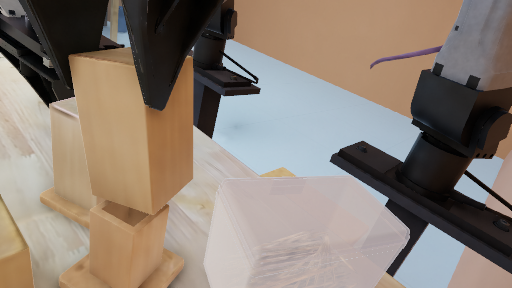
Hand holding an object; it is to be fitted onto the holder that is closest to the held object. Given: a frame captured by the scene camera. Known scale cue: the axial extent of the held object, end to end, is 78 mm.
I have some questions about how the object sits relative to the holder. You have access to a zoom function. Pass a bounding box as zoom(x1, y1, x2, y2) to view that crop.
zoom(0, 28, 260, 288)
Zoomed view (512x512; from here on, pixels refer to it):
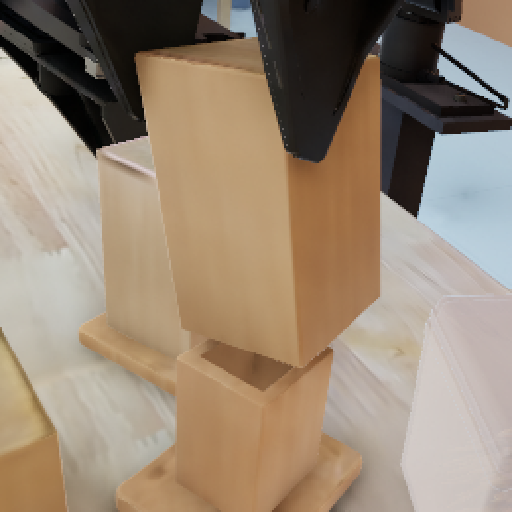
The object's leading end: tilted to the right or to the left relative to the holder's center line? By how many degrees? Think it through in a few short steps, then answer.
Leading end at (287,311)
50 mm back along its center line: (275,157)
If it were straight, that would be at (303,164)
The difference has a component of 28.8 px to the left
At about 3.89 px/mm, that's 28.8 / 3.89 = 7.4 mm
Its back end leans asin(7.4 / 50) = 9° that way, so its leading end points to the right
Final answer: Right, 9°
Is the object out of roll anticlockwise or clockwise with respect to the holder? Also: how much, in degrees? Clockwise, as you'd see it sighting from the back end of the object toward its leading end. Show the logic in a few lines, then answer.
Across its leading end, its midline runs from (232,294) to (346,328)
Matched to the holder, that would run from (234,292) to (345,330)
So it's rolled about 3° anticlockwise
Final answer: Anticlockwise, 3°
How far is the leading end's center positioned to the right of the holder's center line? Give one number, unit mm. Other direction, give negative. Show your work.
Leading end at (287,311), holder at (259,353)
Gap along the axis ≈ 7.0 mm
Pushed straight on, it lands at (285,328)
Its miss has a component of 23.9 px to the right
Scale that way ≈ 3.5 px/mm
Offset = 23.9 / 3.5 = 6.8 mm
Final answer: 6.8
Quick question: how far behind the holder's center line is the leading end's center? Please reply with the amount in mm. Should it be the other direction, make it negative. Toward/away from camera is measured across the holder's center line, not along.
11.7
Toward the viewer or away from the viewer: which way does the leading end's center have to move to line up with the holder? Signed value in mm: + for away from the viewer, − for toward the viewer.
-11.7
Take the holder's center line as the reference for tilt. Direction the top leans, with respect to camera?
Away from the camera.
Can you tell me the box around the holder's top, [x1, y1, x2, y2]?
[173, 307, 336, 408]
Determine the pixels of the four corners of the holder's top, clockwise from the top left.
(173,357), (255,307), (336,349), (264,408)
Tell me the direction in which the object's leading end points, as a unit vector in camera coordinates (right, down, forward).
[-0.09, 0.90, 0.42]
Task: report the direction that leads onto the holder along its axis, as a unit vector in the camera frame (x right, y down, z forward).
[-0.25, 0.86, 0.44]
